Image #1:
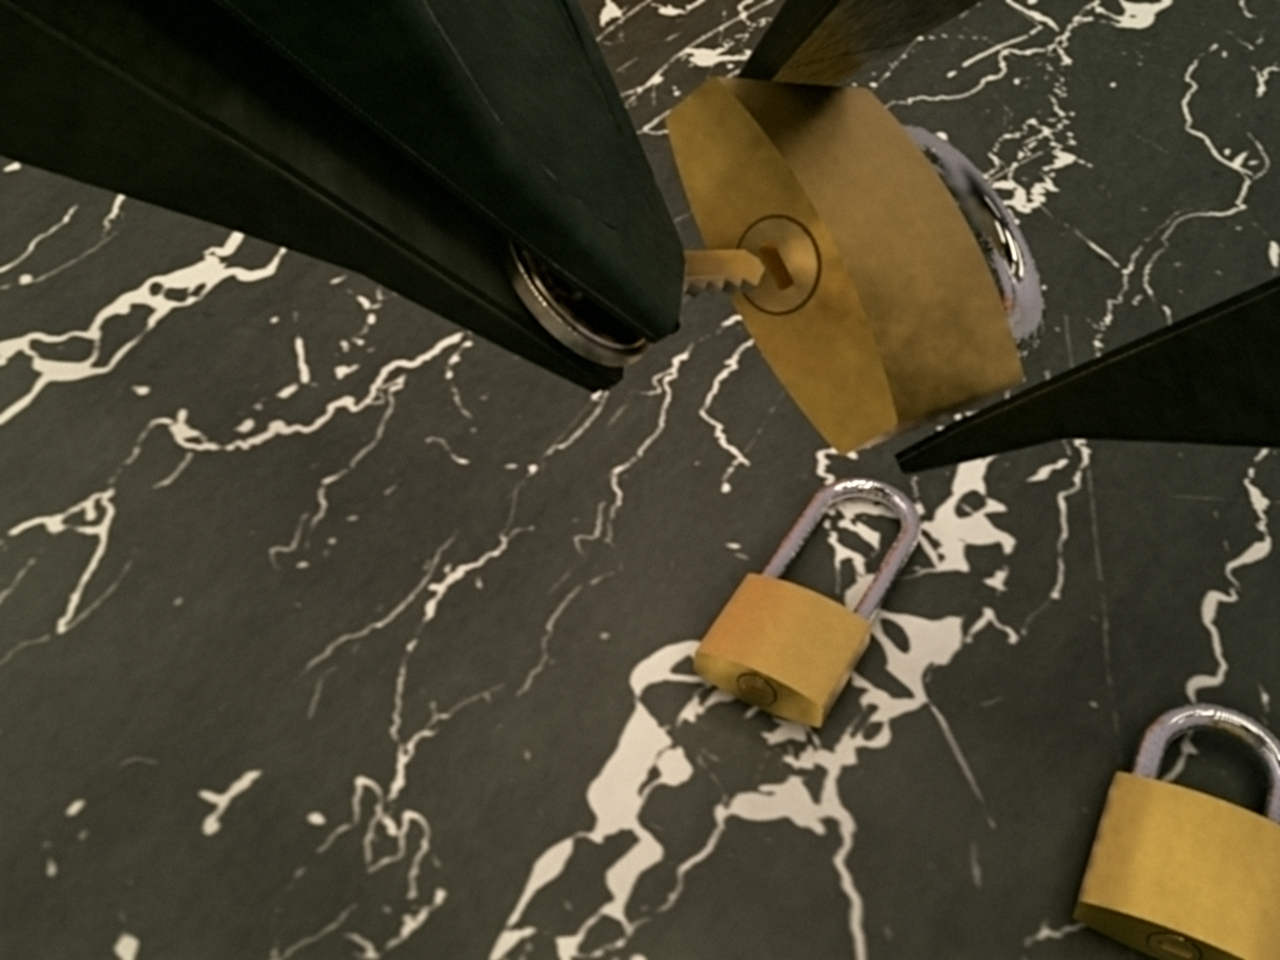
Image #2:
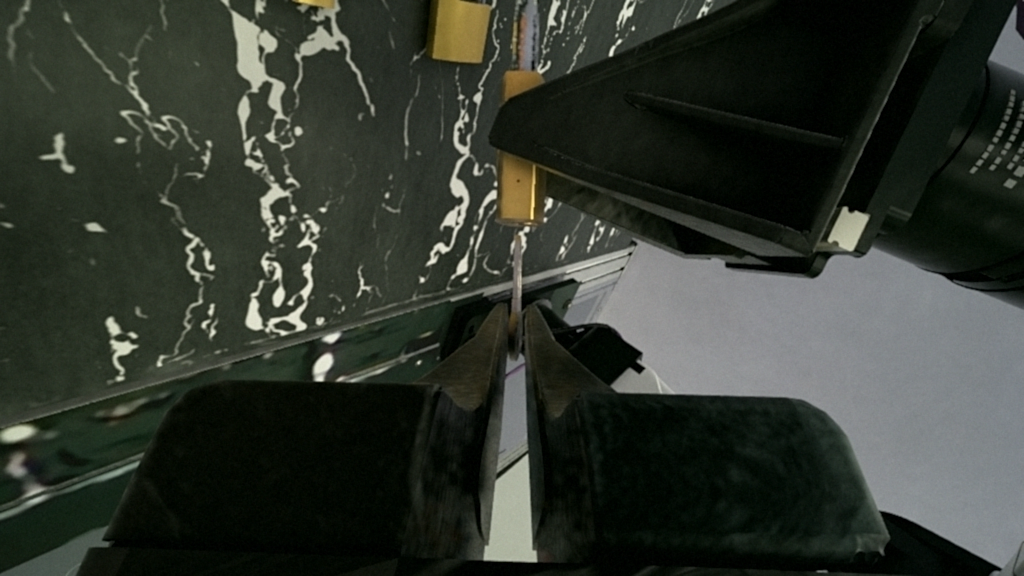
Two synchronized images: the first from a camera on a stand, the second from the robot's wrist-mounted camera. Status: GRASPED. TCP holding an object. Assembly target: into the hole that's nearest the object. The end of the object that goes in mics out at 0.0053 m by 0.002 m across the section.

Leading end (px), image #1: (756, 266)
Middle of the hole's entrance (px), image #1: (776, 265)
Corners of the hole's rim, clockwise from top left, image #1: (756, 247), (771, 237), (795, 283), (781, 293)
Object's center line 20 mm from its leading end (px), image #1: (655, 272)
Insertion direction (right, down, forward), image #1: [0.59, -0.19, 0.79]
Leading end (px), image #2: (518, 235)
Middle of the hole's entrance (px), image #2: (520, 224)
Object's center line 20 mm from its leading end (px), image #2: (516, 295)
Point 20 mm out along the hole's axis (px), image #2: (517, 284)
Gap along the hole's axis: 4 mm
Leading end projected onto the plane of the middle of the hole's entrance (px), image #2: (518, 224)
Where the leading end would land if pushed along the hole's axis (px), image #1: (771, 264)

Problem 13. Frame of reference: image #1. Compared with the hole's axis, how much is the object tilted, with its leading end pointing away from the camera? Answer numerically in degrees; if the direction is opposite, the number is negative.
-0.4

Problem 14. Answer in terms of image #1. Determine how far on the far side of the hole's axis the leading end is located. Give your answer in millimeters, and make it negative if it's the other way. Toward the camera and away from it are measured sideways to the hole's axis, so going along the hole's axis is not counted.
1

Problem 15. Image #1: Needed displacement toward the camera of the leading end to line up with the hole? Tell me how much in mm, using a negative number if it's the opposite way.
1

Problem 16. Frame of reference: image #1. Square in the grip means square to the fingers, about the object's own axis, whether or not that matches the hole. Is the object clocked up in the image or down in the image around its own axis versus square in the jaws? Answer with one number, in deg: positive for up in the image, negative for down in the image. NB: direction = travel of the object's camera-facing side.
10.0

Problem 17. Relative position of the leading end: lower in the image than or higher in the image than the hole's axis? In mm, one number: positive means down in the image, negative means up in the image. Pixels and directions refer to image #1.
0

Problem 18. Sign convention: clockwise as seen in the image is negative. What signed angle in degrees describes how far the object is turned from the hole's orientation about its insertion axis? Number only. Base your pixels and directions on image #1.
7.7

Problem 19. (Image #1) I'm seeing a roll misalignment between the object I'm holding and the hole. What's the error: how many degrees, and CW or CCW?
7.7° CCW

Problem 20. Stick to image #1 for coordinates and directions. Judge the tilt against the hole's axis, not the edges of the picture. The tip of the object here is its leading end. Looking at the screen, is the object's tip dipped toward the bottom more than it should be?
Yes

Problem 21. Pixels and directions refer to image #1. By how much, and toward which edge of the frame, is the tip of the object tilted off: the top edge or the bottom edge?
2.5° toward the bottom edge
